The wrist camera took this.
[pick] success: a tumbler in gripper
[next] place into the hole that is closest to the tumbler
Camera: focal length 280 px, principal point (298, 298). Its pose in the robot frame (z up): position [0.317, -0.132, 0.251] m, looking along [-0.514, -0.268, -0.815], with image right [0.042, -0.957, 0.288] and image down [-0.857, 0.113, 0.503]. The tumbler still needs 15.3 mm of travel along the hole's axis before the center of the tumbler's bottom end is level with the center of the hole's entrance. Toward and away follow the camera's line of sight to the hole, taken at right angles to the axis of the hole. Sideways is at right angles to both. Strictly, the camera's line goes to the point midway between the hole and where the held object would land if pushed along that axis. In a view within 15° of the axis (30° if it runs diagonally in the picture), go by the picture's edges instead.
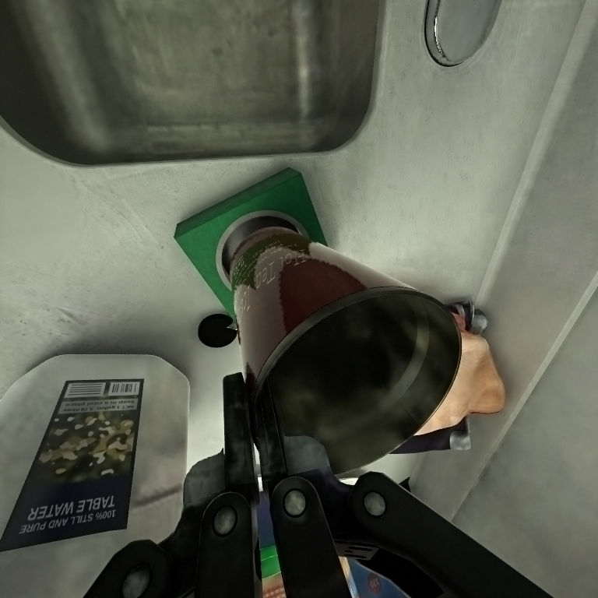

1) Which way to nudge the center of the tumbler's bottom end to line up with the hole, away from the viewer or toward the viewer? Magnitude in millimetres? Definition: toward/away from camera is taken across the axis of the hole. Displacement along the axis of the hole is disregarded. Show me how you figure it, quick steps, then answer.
Leading end at (273, 269), hole at (266, 259)
Gap along the axis ≈ 15.3 mm
Pushed straight in, it lands at (269, 262)
Its miss has a component of 3.7 px away from the viewer
Scale that way ≈ 1.09 px/mm
Offset = 3.7 / 1.09 = 3.4 mm
Final answer: 3.4 mm toward
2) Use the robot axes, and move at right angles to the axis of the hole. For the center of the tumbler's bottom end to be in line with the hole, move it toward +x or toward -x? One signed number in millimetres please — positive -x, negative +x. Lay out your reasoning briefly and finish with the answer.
Move to the right ≈ -1.4 mm, along [0.40, -0.91, 0.00]
Move away from the viewer ≈ -3.4 mm, along [-0.91, -0.40, 0.00]
x: -1.4 × 0.4 + -3.4 × -0.91 = 2.5 mm
Final answer: -2.5
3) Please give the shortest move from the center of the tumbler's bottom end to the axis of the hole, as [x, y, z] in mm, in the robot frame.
[2.5, 2.7, 0.0]
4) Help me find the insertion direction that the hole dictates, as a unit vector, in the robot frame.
[0.00, 0.00, -1.00]
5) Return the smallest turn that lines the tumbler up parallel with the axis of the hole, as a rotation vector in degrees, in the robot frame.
[-2, -5, 0]
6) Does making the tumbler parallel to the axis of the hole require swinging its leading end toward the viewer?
Yes
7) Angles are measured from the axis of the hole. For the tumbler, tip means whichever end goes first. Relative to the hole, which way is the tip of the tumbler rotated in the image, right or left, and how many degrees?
Left, 4 degrees
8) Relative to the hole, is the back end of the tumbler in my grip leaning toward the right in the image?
Yes
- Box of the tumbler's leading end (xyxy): [229, 226, 313, 307]
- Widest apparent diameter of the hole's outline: 87 px
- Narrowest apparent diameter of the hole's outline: 80 px
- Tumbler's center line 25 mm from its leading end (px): (281, 281)
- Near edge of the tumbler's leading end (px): (254, 231)
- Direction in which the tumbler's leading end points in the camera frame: [-0.32, -0.42, 0.85]
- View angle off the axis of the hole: 25°
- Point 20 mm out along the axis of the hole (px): (271, 269)
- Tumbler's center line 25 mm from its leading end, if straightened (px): (280, 284)
